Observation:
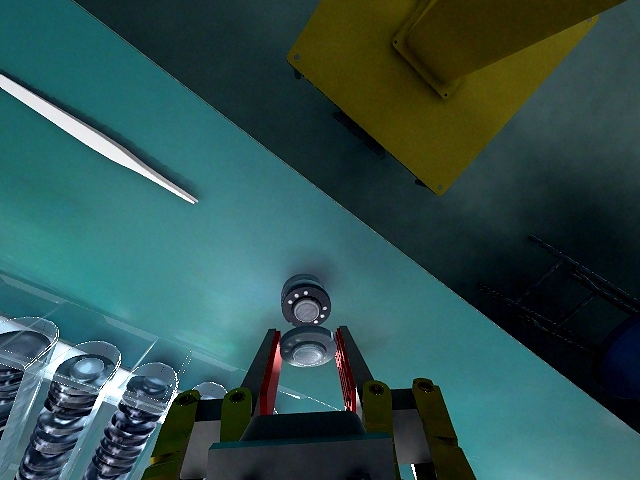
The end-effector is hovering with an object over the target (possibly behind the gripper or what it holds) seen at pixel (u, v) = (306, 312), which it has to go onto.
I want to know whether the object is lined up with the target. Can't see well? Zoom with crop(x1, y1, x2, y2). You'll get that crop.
crop(260, 290, 360, 390)
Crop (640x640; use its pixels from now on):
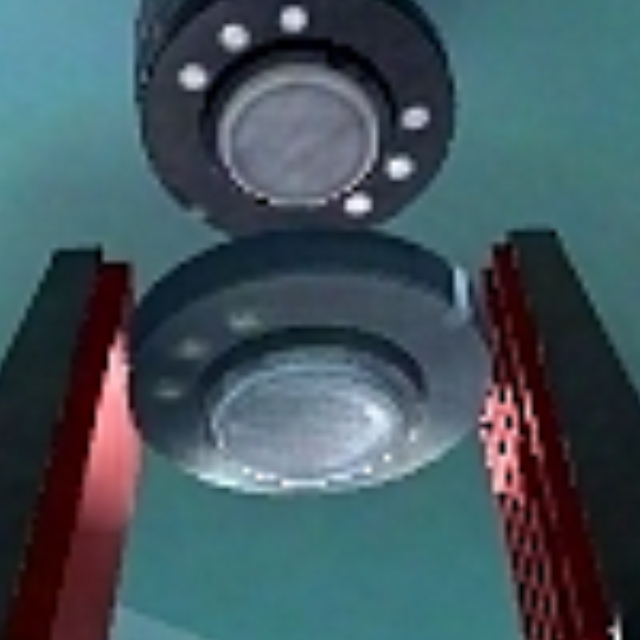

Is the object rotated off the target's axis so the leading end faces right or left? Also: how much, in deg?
0°

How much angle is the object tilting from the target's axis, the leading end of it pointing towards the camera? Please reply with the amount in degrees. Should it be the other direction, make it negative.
14

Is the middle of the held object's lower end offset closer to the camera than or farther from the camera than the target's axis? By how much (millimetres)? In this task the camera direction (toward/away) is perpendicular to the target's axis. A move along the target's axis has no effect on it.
farther, 6.8 mm

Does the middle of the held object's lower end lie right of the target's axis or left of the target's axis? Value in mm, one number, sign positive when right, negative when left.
0.3

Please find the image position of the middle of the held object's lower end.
[308, 342]

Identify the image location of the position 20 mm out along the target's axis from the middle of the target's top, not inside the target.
[303, 263]

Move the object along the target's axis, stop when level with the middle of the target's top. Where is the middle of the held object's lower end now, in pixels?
[304, 194]
